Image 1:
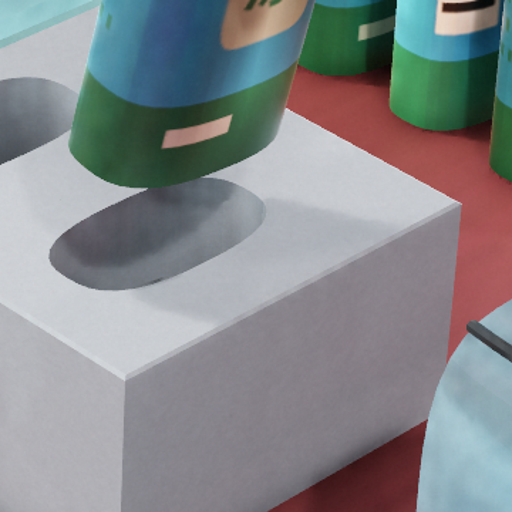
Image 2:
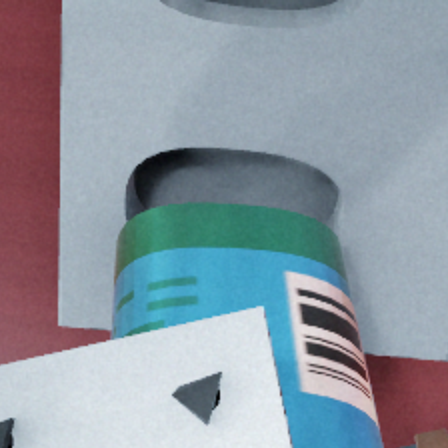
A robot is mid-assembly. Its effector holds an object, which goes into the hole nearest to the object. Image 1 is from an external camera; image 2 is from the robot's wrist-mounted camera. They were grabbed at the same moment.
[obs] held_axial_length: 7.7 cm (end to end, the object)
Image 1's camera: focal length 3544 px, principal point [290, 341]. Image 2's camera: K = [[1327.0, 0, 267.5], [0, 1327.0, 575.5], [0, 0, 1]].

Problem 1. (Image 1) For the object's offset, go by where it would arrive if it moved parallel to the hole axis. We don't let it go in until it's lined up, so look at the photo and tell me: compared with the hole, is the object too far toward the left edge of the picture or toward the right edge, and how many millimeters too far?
Toward the right edge, 2.0 mm
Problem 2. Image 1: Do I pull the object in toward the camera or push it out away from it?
Push it out away from the camera, 1.9 mm.
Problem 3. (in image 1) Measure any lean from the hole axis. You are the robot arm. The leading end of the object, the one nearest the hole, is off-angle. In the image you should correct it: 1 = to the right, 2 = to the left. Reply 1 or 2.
1
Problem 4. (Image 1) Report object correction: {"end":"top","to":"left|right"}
{"end":"top","to":"left"}
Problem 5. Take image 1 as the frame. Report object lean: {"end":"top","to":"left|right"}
{"end":"top","to":"right"}
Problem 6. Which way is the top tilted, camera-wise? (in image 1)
Toward the camera.
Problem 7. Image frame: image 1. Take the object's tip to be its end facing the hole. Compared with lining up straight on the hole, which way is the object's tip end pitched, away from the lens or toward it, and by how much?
Away from the lens, 3°
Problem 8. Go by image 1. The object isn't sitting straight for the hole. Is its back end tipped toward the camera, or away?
Toward
